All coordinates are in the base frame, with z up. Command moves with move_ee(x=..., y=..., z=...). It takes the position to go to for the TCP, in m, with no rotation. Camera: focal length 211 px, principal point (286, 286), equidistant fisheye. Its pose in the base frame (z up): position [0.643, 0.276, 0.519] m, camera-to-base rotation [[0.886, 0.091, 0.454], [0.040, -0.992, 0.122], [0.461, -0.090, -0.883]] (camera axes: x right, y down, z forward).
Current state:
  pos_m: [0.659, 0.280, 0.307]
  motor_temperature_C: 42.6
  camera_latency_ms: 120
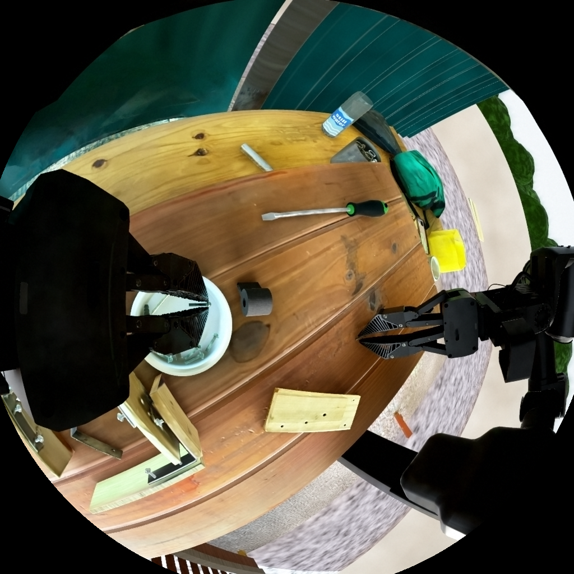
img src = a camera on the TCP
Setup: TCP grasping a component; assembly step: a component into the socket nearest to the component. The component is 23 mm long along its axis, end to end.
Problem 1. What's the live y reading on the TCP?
0.280

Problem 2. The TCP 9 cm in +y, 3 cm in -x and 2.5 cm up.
move_ee(x=0.629, y=0.370, z=0.332)
